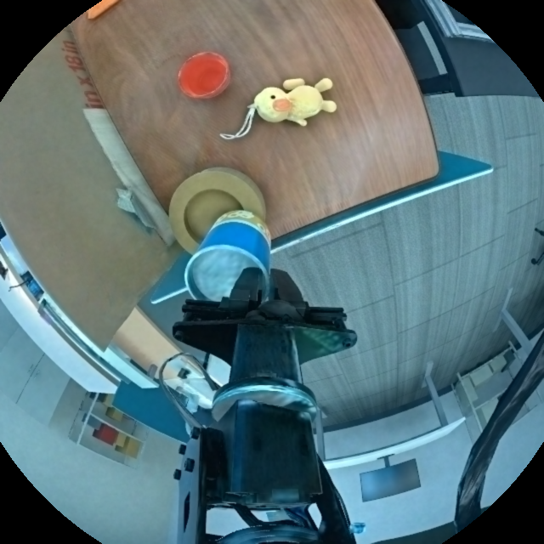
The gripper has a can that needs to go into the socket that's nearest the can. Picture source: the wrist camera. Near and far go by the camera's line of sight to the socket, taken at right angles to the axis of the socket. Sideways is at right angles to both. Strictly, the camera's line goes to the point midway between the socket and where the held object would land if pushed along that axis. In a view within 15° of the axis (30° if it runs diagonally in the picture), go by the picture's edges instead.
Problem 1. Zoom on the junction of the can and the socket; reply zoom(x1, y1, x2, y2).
zoom(130, 130, 310, 310)
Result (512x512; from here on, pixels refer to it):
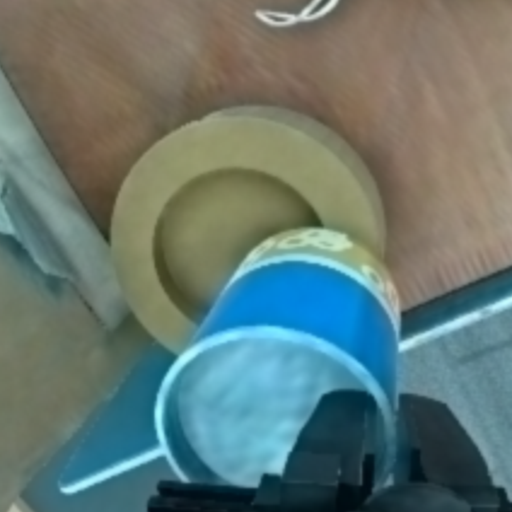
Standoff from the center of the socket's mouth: 2.7 mm
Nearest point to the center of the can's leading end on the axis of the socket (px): [236, 260]
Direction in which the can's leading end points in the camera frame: [0.02, -0.56, 0.83]
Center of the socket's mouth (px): [238, 258]
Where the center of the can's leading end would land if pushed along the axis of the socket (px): [315, 305]
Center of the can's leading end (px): [314, 309]
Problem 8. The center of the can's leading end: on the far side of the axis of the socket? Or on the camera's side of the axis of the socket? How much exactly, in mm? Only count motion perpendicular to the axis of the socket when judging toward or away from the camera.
Far side, 3.2 mm
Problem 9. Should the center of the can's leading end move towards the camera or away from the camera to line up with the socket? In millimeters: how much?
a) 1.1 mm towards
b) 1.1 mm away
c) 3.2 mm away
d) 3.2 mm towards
d
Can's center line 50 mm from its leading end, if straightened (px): [289, 382]
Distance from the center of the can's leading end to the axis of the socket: 33.2 mm
